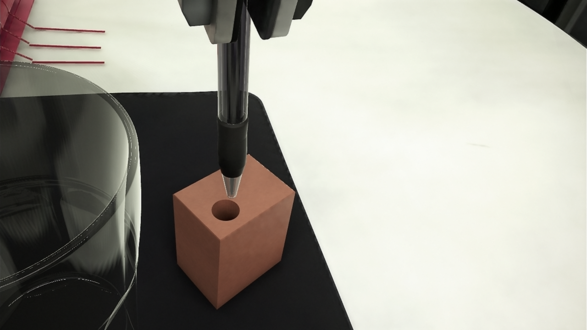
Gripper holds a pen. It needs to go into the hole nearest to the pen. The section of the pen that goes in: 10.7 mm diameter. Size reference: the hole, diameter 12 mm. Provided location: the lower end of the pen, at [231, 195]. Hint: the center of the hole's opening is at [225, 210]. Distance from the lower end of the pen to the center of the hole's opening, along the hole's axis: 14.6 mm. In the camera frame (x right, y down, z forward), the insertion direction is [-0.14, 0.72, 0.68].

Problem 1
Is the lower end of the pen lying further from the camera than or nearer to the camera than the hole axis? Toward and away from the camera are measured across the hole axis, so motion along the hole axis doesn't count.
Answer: Nearer
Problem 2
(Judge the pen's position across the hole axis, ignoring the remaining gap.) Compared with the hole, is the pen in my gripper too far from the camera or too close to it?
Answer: It's too close to the camera.
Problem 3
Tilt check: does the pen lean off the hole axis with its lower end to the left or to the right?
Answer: Right
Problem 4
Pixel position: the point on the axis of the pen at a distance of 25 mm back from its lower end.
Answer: [232, 148]
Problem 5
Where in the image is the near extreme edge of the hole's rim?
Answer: [224, 220]
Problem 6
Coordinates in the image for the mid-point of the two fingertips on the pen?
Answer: [239, 17]
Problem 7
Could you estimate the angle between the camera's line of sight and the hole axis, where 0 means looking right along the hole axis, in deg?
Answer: 41
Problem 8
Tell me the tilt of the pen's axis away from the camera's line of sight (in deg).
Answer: 43
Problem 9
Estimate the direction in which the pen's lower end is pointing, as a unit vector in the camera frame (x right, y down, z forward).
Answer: [-0.11, 0.73, 0.67]
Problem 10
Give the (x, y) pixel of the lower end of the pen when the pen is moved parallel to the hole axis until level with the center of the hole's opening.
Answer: [230, 219]
